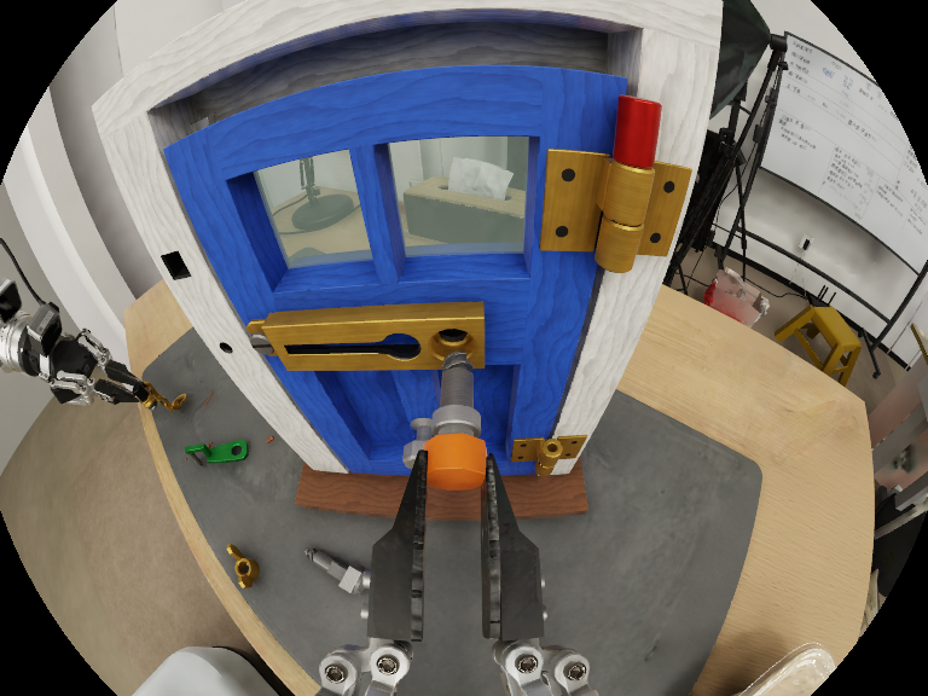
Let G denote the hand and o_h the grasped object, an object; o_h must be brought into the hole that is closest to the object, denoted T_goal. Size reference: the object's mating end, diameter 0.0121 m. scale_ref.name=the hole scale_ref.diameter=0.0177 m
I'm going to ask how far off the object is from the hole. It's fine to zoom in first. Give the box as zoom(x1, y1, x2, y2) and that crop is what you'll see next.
zoom(380, 310, 510, 440)
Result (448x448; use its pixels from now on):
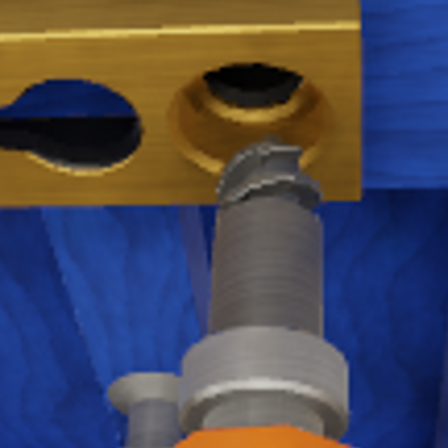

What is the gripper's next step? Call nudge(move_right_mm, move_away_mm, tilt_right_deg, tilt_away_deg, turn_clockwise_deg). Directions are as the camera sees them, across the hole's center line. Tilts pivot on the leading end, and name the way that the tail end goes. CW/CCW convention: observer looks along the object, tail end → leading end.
nudge(-2.5, -2.4, 0, 0, 0)

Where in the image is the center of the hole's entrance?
(250, 121)

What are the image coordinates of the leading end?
(271, 138)

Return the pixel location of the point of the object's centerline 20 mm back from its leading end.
(267, 277)

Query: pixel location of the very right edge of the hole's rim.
(327, 124)

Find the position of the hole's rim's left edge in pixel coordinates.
(174, 118)

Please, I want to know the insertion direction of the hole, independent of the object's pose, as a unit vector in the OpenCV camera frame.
[0.01, -0.74, 0.68]

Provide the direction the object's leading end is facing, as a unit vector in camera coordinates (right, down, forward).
[0.01, -0.74, 0.68]

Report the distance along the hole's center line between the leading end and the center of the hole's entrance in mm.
0.4 mm

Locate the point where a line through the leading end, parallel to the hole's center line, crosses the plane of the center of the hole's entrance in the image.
(271, 136)

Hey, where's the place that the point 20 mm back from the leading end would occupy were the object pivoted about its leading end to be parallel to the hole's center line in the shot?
(267, 277)
